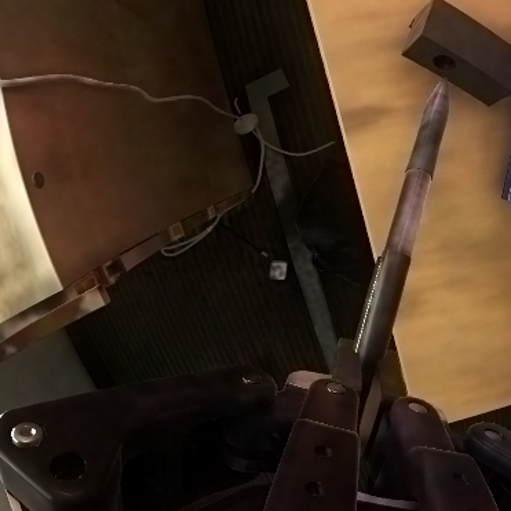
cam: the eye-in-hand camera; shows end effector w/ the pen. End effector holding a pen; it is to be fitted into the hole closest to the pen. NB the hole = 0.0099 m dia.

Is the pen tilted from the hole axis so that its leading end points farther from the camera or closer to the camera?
farther
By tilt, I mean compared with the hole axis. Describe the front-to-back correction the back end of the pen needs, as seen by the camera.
Leaning away from the camera
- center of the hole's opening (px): (444, 62)
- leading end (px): (445, 78)
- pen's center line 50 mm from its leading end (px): (419, 174)
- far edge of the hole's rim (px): (442, 70)
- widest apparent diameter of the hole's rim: 24 px
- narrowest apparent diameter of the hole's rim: 15 px
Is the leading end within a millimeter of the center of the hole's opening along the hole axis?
no
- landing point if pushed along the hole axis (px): (449, 64)
